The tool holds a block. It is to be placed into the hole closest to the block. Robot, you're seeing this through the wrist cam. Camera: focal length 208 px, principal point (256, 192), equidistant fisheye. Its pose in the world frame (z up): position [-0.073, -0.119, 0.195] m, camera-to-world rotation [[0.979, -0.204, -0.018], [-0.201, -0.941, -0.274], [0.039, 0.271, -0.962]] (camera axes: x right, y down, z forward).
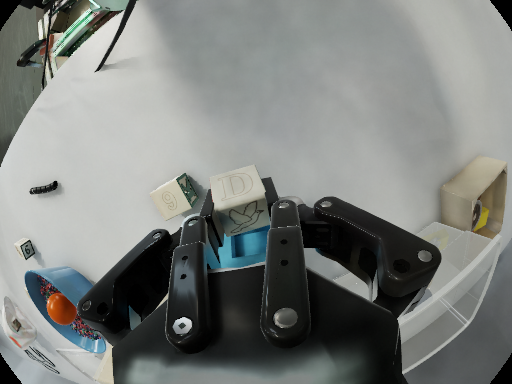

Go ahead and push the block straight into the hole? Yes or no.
No. Tilt the block's tail end 6° to the far side, pivoting on its leading end. Turn it 7° clockwise, as seen from its tail end. Shift the block 3 mm to the near side. Then guide it straight in.

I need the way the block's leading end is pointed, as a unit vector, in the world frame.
[-0.01, -0.86, -0.50]

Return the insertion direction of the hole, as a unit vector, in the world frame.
[0.00, -0.91, -0.40]

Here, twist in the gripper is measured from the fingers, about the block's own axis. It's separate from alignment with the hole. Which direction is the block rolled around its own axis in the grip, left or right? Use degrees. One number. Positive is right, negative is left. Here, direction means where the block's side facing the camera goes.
8

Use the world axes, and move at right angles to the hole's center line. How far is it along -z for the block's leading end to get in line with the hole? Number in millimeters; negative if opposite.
-3

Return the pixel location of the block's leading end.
(244, 214)

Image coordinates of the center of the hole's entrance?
(251, 237)

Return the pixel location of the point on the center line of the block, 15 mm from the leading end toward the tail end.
(240, 200)

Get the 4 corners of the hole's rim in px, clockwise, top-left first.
(230, 226), (268, 218), (275, 250), (231, 258)

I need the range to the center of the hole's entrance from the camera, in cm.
16.0 cm

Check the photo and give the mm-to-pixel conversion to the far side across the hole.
1.0

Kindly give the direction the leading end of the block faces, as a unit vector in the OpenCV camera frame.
[0.14, 0.68, 0.72]

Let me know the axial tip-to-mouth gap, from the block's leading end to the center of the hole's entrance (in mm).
22

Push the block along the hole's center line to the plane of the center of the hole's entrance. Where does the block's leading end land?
(250, 234)
